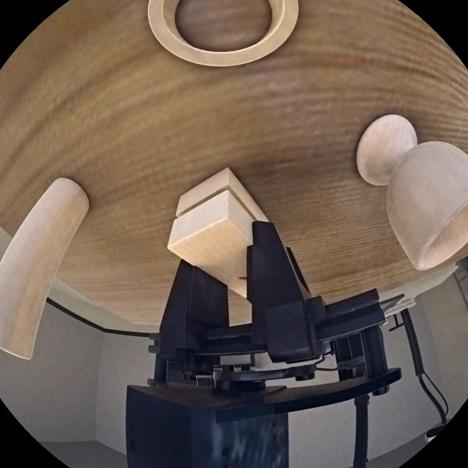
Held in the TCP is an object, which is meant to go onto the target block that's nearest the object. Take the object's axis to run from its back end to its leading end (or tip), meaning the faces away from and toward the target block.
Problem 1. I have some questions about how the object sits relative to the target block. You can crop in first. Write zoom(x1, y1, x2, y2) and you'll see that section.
zoom(130, 140, 340, 350)
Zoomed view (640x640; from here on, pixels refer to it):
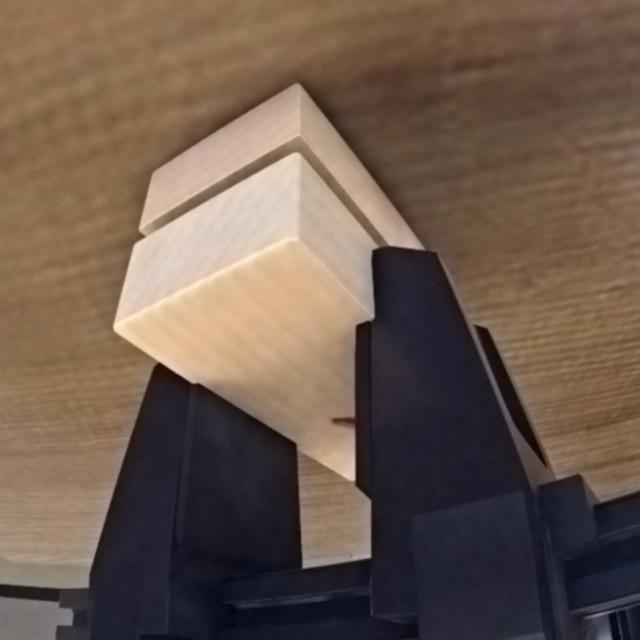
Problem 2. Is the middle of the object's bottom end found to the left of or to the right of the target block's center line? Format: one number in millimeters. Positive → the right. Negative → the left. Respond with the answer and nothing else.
0.4
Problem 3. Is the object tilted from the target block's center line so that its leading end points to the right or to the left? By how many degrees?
right, 1°
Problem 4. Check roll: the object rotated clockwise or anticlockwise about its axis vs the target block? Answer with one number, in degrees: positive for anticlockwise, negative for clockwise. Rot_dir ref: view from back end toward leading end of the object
0
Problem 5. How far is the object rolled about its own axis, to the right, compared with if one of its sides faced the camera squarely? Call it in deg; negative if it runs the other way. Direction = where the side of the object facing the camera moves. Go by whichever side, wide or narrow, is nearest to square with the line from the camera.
-32
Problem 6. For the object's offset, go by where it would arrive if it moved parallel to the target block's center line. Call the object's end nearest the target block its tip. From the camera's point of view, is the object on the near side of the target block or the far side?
The near side.
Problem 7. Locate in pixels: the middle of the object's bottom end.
[329, 314]
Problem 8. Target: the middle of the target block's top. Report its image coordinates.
[326, 298]
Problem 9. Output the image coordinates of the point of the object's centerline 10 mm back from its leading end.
[331, 366]
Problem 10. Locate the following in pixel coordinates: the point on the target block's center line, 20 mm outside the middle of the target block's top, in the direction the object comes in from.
[332, 401]
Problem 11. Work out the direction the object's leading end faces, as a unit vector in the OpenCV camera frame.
[-0.01, -0.76, 0.65]
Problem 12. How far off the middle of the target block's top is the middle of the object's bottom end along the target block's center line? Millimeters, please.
5.0 mm
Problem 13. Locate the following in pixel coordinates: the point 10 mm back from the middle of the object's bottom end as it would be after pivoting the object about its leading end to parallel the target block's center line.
[333, 366]
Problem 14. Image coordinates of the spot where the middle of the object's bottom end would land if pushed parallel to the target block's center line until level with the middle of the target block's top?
[328, 290]
